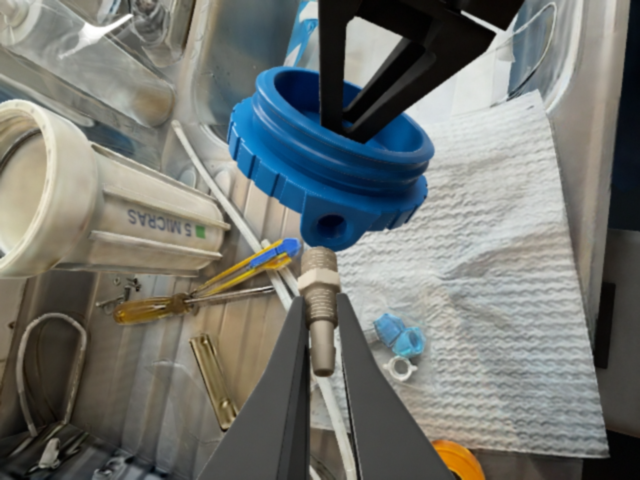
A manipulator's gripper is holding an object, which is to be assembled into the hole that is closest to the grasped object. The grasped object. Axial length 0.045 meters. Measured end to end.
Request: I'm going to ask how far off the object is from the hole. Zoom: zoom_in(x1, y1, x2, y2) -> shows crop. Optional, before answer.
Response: zoom_in(150, 110, 430, 390)
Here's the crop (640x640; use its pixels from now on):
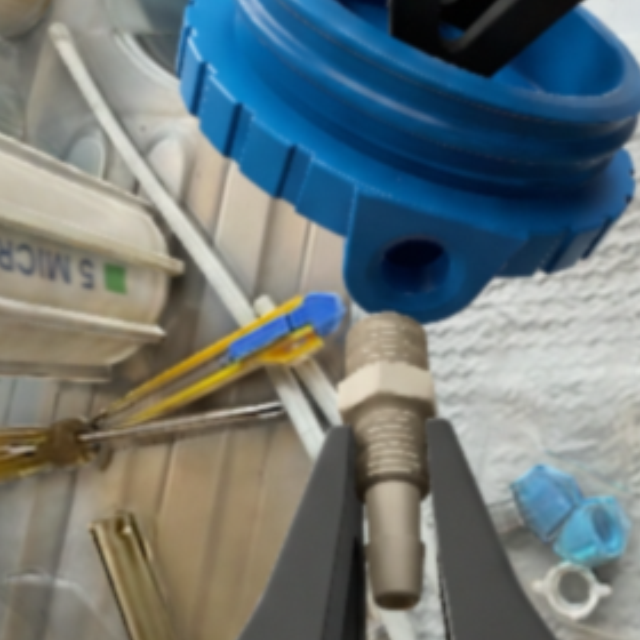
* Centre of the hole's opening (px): (416,274)
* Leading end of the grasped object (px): (386,337)
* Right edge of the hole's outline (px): (461,270)
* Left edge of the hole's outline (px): (370,277)
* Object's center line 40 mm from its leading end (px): (395,568)
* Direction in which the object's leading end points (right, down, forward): [-0.03, -0.72, 0.69]
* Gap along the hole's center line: 22 mm
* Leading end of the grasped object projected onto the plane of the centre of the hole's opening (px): (382,253)
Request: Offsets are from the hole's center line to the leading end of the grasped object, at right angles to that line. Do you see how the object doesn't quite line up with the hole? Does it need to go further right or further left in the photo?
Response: It needs to go further right.
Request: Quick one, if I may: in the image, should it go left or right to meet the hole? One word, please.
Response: right
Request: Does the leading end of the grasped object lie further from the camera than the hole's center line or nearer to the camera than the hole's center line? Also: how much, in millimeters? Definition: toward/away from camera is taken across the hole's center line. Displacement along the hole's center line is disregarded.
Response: Nearer, 6 mm
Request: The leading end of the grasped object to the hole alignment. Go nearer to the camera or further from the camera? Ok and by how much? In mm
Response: Further, 6 mm
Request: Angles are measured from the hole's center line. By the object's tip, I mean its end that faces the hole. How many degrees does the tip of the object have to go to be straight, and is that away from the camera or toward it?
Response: 5.2°, away from the camera
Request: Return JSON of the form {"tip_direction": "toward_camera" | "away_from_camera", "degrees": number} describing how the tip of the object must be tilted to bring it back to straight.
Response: {"tip_direction": "away_from_camera", "degrees": 5.2}
